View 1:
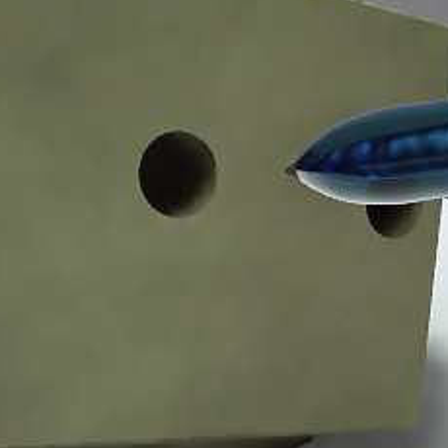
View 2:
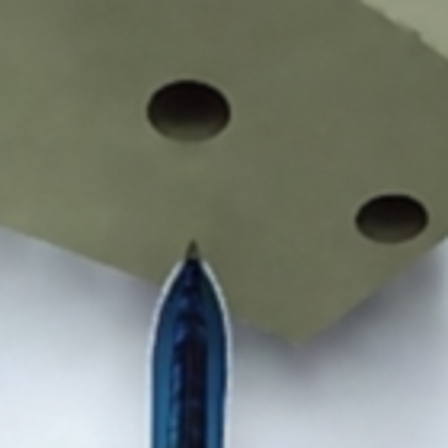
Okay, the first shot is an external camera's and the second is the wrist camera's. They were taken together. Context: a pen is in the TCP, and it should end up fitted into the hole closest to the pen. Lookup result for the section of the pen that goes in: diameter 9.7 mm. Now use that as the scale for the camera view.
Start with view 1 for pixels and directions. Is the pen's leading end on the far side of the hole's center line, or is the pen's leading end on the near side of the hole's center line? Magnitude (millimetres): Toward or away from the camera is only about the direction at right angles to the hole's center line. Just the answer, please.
Far side, 1.5 mm

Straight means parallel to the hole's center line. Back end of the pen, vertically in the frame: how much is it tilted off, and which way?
4°, up

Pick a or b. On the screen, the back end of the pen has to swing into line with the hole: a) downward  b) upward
a

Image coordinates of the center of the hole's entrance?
[179, 174]

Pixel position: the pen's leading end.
[286, 171]

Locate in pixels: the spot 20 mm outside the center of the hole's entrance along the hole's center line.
[245, 174]

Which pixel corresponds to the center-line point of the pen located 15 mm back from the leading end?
[359, 160]

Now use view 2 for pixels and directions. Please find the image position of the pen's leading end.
[193, 240]

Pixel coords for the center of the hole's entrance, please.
[188, 112]

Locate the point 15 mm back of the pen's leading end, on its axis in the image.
[190, 323]

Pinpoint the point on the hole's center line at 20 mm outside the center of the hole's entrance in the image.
[183, 201]

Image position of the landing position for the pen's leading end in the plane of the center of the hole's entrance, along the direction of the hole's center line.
[199, 113]

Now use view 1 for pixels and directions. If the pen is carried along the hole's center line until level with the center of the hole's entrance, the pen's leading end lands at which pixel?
[188, 171]
